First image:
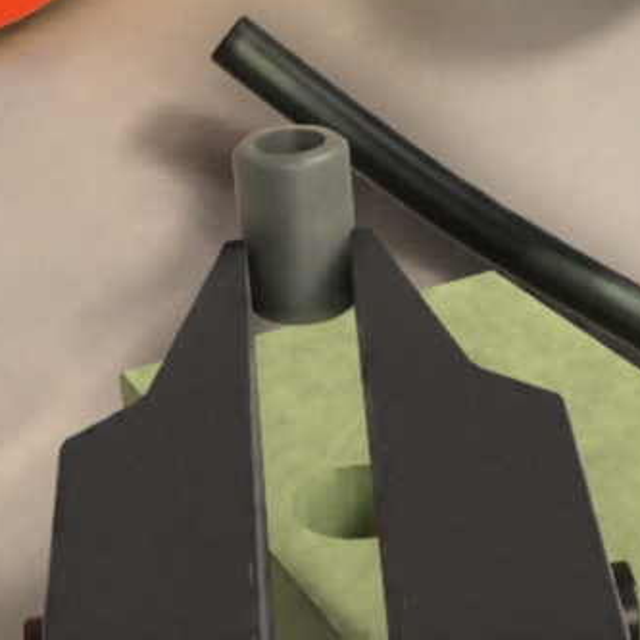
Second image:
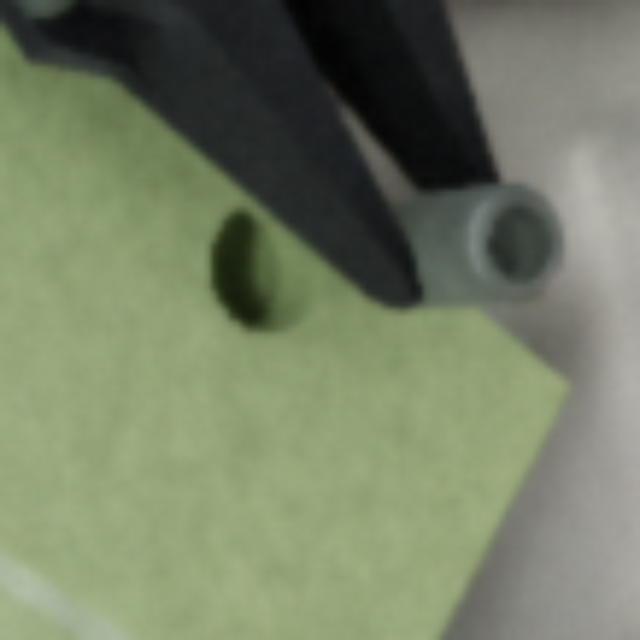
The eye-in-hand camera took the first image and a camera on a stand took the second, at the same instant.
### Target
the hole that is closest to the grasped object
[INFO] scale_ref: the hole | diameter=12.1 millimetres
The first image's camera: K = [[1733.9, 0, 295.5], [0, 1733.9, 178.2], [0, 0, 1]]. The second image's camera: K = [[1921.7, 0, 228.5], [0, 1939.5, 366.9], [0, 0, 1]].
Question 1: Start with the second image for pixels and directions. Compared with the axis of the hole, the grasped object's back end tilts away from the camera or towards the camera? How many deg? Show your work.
Leading end at [414, 252]
10 mm back along its center line: [485, 247]
If it were straight, that would be at [483, 246]
The difference has a component of 1.1 px away from the camera
At about 10.35 px/mm, that's 1.1 / 10.35 = 0.1 mm
Its back end leans asin(0.1 / 10) = 1° that way, so its leading end points towards the camera
Final answer: 1° away
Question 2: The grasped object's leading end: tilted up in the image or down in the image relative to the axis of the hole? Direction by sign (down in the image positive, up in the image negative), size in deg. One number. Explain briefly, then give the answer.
Leading end at [414, 252]
10 mm back along its center line: [485, 247]
If it were straight, that would be at [483, 246]
The difference has a component of 1.2 px down in the image
At about 12.69 px/mm, that's 1.2 / 12.69 = 0.1 mm
Its back end leans asin(0.1 / 10) = 1° that way, so its leading end points up in the image
Final answer: -1
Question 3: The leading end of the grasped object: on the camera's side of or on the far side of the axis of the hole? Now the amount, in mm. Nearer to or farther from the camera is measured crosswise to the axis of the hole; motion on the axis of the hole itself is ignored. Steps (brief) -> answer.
The second image: leading end at [414, 252], hole at [268, 266]
The first image: leading end at [303, 304], hole at [358, 500]
Let g be the gap along the axis, d the offset away from the second image's camera, and s the offset downward in the second image
s ≈ 0.0 mm
In the second image it looks 12.4 mm out along the axis: 0.48 g + 0.88 d = 12.4
In the first image it looks 16.7 mm out along the axis: 0.85 g + 0.23 d + 0.48 s = 16.7
Solving: g = 18.6 mm, d = 4.0 mm
Final answer: 4.0 mm to the far side
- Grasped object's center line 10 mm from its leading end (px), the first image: [294, 194]
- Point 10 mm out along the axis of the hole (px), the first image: [351, 400]
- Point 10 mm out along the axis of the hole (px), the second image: [323, 261]
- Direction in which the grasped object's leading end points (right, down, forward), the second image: [-0.47, -0.01, 0.88]
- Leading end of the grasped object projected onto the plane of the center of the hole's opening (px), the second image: [304, 263]
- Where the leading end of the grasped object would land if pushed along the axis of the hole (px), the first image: [320, 493]
